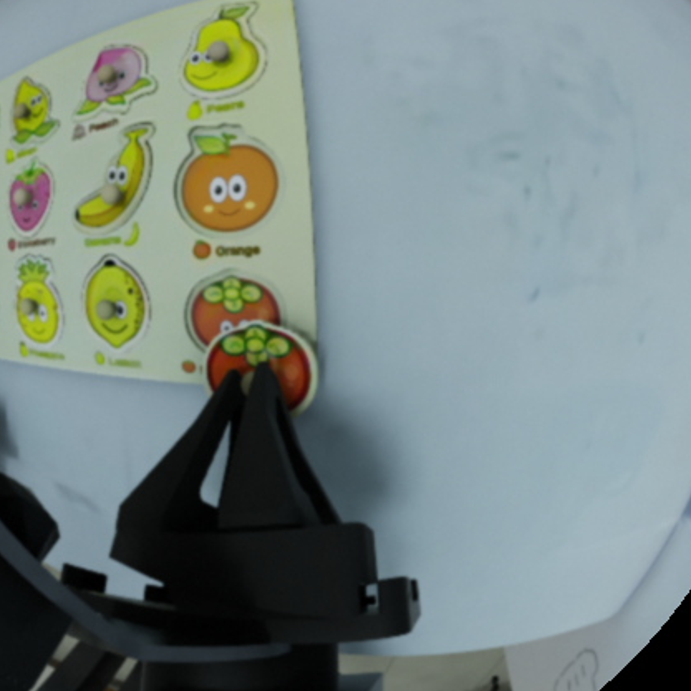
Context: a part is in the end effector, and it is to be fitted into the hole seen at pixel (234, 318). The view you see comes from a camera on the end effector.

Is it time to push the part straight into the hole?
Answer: No. Swing the part's back end 4° right and 6° down in the image, pivoting on its leading end. Shift the part 18 mm left and 20 mm up in the image. Then guide it straight in.
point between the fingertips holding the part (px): x=253, y=372
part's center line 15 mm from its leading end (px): x=247, y=380
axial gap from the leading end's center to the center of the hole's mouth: 21 mm
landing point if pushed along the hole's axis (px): x=269, y=359
